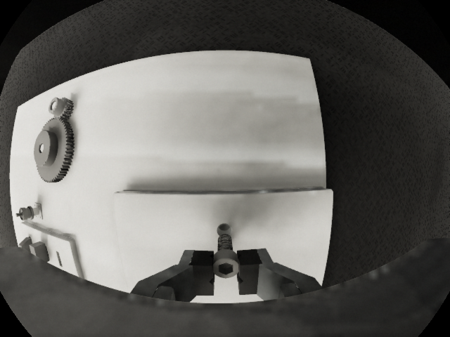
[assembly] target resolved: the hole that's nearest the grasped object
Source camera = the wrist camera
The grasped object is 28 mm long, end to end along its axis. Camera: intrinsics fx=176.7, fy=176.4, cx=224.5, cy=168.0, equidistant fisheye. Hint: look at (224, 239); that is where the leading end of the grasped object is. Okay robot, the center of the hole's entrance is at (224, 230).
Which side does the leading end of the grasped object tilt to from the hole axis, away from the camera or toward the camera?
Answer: Toward
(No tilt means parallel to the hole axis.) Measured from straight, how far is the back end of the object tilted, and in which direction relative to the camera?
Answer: 10°, away from the camera
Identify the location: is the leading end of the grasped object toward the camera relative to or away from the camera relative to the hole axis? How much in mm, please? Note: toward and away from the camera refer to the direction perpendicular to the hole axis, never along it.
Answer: Away, 5 mm
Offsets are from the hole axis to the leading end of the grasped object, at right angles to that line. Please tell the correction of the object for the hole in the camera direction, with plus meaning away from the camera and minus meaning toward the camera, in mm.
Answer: -5 mm
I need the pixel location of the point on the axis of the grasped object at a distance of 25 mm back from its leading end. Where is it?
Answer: (225, 264)
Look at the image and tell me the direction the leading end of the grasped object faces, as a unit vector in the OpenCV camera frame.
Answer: [-0.02, -0.13, 0.99]
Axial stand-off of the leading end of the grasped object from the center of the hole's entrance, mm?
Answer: 2 mm
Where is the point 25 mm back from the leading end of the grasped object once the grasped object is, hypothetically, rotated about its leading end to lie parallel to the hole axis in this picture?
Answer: (225, 257)
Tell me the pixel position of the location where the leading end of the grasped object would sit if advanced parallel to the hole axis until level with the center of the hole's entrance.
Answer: (224, 238)
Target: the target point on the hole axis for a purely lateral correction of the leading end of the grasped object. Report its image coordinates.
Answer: (224, 231)
